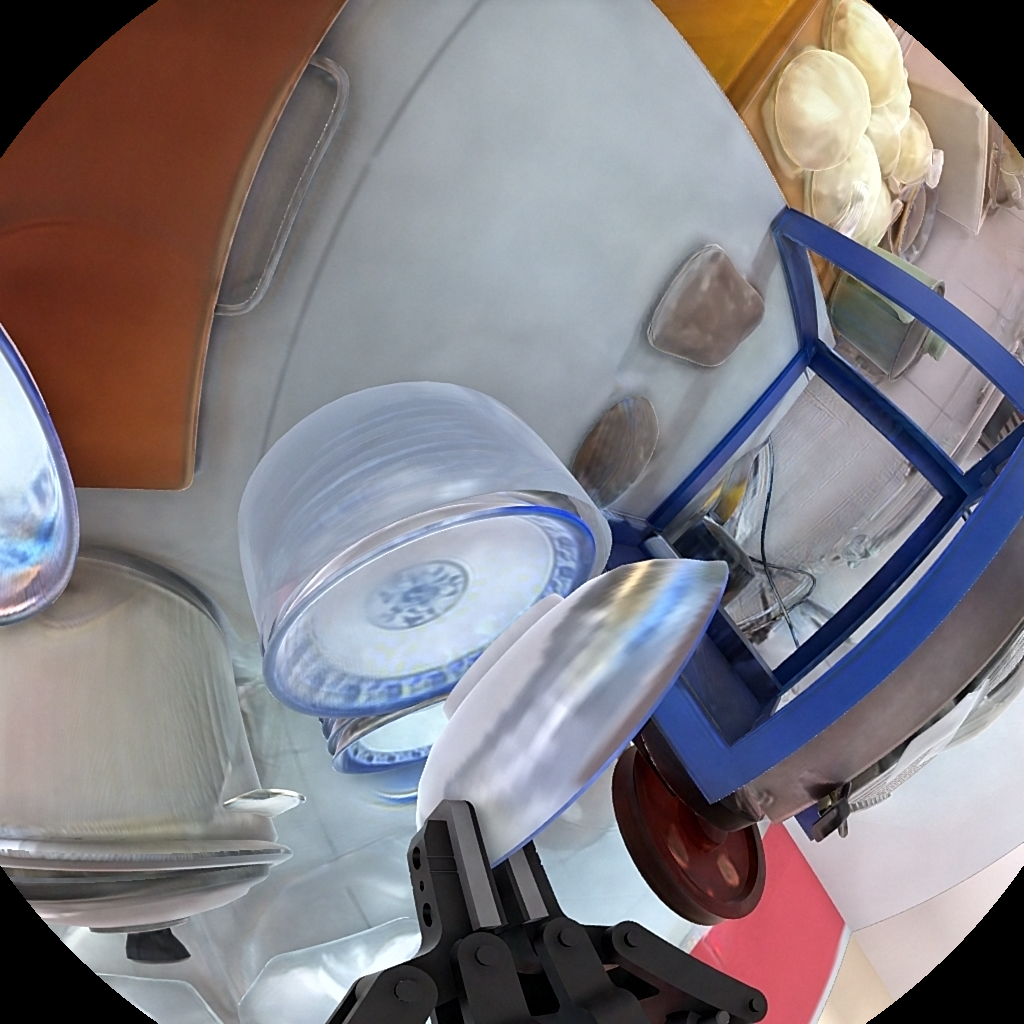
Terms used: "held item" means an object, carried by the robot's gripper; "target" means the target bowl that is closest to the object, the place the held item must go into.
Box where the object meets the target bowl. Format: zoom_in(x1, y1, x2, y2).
zoom_in(20, 280, 630, 890)
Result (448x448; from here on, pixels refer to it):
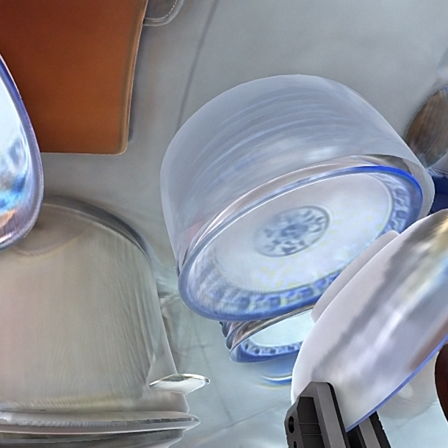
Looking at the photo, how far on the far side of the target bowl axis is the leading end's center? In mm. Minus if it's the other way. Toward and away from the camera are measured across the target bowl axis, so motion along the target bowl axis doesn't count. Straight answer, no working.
-23.3
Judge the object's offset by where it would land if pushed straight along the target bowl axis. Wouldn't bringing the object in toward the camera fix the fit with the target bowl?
No
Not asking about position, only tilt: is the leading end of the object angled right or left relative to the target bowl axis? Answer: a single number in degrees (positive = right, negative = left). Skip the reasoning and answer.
-18
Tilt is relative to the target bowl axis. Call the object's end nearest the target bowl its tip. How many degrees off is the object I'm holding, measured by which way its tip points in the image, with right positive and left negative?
-18°
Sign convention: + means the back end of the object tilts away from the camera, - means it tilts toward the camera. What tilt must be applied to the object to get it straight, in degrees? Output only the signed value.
-7
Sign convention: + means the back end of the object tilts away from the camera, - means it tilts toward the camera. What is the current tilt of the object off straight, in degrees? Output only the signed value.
+7
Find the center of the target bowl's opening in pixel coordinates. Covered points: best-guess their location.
[311, 264]
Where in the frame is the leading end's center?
[354, 276]
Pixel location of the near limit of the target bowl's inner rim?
[271, 199]
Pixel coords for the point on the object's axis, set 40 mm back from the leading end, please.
[405, 321]
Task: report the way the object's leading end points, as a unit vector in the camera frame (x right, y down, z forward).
[-0.73, -0.58, 0.36]
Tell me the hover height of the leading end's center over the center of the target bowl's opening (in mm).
29.2 mm
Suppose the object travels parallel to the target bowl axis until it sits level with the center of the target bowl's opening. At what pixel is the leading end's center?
[332, 237]
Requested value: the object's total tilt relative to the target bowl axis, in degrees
20 degrees
